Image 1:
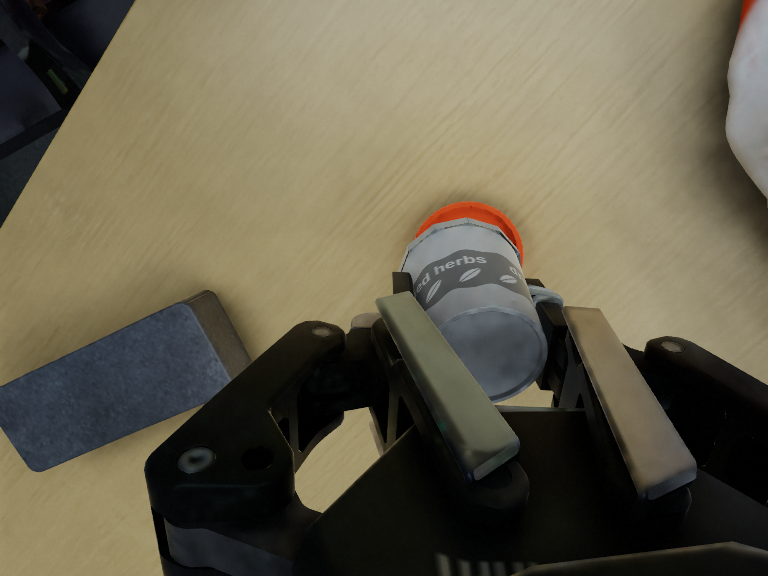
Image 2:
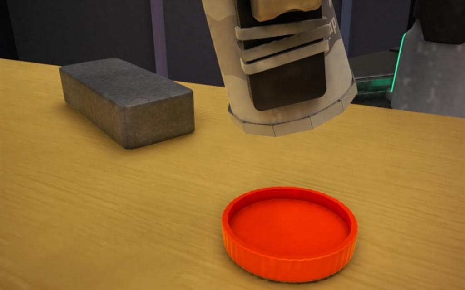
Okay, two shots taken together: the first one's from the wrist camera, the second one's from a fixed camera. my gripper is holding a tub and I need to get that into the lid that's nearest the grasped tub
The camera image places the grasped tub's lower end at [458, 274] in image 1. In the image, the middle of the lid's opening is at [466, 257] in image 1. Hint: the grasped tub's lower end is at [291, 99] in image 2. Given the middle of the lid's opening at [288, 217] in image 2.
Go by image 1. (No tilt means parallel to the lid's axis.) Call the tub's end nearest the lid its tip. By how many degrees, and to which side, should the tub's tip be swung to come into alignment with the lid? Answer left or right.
6.7 degrees, right
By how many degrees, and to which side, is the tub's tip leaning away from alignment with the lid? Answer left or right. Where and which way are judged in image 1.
6.7 degrees, left
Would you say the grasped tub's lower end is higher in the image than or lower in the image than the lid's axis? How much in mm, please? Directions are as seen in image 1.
Higher, 1 mm
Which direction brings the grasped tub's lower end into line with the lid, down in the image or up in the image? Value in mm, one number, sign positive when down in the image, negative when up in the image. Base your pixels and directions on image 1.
+1
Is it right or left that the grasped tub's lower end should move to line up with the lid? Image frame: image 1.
Right
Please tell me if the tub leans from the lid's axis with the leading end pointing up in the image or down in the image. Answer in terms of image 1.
Up
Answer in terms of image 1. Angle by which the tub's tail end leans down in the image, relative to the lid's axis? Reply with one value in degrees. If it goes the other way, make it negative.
+18.7
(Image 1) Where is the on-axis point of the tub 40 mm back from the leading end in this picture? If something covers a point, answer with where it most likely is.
[478, 339]
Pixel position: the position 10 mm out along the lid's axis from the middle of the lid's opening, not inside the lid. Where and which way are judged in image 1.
[468, 261]
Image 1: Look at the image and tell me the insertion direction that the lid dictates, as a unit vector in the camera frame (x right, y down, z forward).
[0.10, -0.22, 0.97]
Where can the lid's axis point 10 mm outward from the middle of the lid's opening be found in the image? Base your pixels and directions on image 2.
[289, 195]
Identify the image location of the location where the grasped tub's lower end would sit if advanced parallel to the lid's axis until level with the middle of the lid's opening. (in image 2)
[287, 210]
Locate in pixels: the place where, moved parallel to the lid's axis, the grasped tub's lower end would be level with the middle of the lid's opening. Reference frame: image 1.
[454, 254]
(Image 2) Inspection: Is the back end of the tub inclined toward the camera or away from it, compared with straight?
The back end is inclined 13.1° toward the camera.
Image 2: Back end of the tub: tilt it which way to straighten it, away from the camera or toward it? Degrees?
Away from the camera, 13.1°
